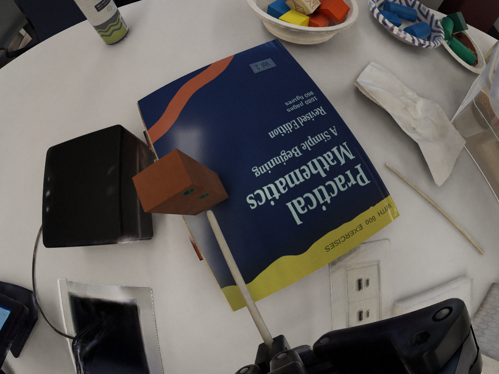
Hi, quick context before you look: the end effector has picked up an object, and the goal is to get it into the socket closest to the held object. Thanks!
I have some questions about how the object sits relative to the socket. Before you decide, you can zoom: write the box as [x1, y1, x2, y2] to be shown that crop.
[140, 170, 240, 270]
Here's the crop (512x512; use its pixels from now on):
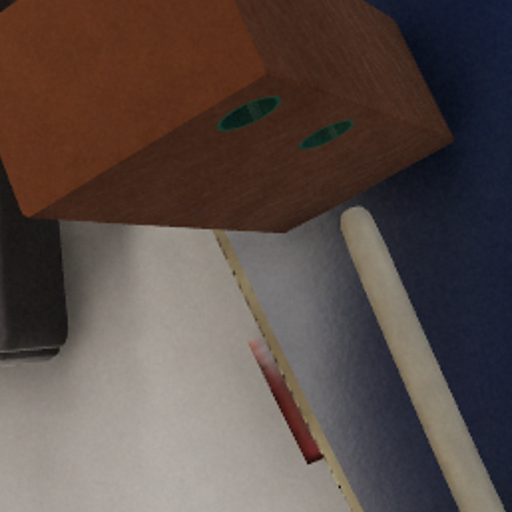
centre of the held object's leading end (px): (352, 213)
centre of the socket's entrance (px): (326, 135)
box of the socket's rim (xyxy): [301, 121, 350, 148]
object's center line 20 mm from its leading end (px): (408, 345)
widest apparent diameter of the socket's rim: 54 px
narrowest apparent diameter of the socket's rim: 13 px
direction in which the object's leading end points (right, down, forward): [-0.42, -0.76, 0.49]
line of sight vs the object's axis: 61.7°
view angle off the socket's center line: 75.7°
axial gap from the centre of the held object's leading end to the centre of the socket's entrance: 12.3 mm
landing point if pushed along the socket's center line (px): (313, 131)
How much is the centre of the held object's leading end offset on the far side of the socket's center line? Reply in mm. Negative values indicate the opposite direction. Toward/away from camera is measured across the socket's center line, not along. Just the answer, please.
-4.9
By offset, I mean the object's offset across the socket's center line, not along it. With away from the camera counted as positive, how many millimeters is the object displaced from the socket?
-4.9 mm
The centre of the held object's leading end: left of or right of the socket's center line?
left
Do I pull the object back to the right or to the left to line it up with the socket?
right
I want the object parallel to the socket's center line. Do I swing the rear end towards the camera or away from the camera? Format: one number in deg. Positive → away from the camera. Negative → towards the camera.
17.9
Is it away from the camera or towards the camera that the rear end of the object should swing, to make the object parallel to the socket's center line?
away
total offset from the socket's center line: 5.1 mm
